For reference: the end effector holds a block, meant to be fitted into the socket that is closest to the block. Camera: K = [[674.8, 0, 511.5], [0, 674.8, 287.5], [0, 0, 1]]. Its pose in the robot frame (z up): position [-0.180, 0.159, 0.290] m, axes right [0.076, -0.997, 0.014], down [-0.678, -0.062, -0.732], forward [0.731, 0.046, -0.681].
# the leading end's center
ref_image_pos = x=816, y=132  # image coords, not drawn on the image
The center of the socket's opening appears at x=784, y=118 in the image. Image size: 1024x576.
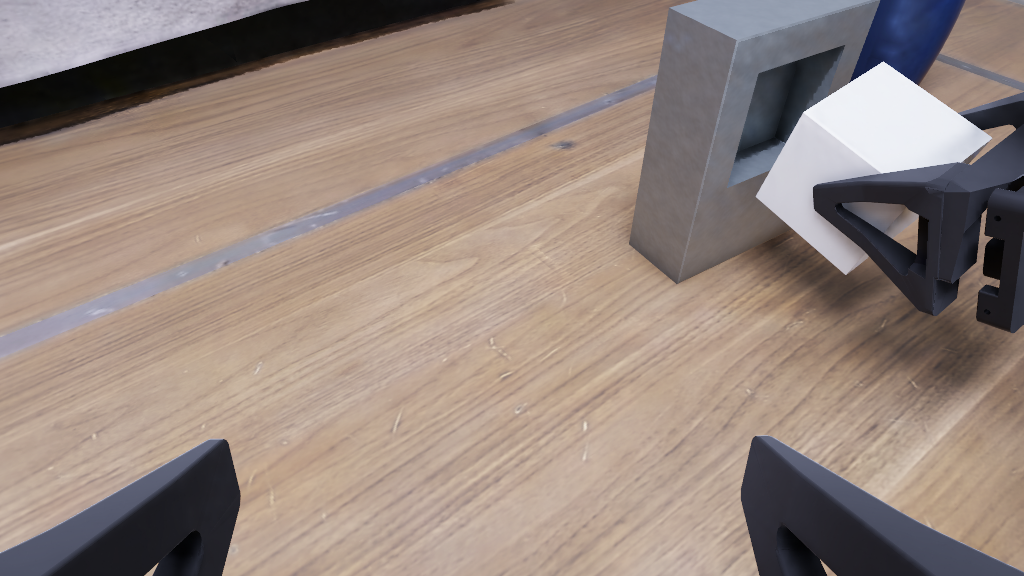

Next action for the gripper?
Tilt the block's back end 9 deg up in the image and 12 deg towards the camera, pivoting on its leading end. Twist it 8 deg clockwise, as seen from its back end. Shift the block 5 mm away from the camera. Then guide it straight in.
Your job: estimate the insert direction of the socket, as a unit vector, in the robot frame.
[0.80, 0.60, 0.00]
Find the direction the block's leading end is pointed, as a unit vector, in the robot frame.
[0.71, 0.66, 0.24]
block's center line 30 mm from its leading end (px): x=860, y=167
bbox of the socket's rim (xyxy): [726, 44, 845, 188]
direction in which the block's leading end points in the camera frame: [-0.60, -0.70, 0.38]
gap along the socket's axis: 24 mm
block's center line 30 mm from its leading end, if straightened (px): x=863, y=157
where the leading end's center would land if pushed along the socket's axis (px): x=782, y=113
